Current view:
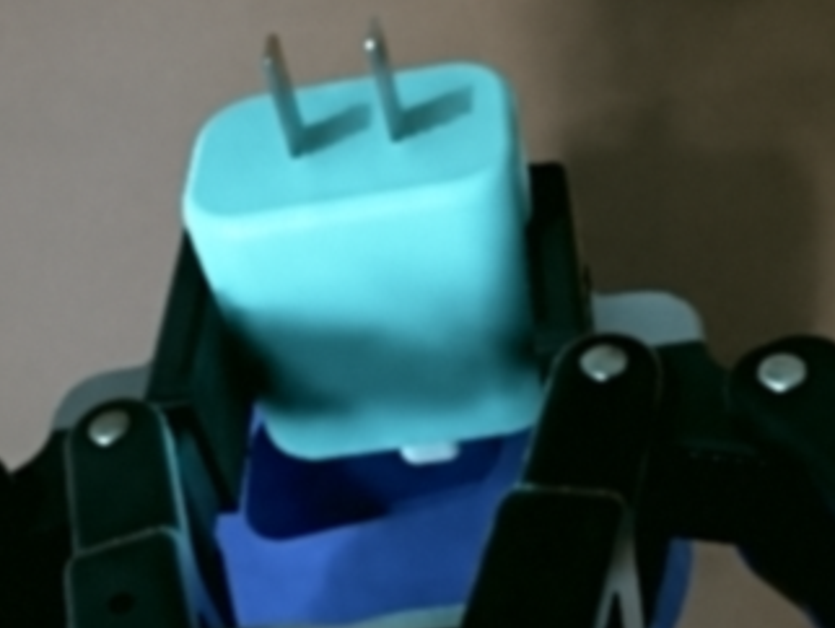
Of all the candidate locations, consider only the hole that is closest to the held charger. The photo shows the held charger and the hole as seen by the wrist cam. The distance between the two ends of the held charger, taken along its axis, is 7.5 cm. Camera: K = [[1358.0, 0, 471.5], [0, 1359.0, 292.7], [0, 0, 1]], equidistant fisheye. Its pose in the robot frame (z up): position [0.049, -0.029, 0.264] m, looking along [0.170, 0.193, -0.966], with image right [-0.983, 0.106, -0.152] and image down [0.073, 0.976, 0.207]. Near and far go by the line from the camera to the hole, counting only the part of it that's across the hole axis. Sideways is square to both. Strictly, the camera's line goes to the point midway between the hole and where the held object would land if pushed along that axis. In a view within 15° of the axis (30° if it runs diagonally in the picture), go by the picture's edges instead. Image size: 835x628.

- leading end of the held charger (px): (434, 452)
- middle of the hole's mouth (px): (369, 444)
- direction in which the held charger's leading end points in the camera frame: [0.16, 0.74, 0.66]
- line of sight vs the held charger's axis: 43°
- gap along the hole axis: 1.4 mm
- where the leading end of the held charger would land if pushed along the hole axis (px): (437, 457)
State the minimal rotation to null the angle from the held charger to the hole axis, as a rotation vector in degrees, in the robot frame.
[-3, 5, 9]
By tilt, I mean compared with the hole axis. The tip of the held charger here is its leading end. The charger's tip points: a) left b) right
a
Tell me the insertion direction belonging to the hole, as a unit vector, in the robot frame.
[-0.18, 0.82, -0.54]
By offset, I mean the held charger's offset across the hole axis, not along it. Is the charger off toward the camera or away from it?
toward
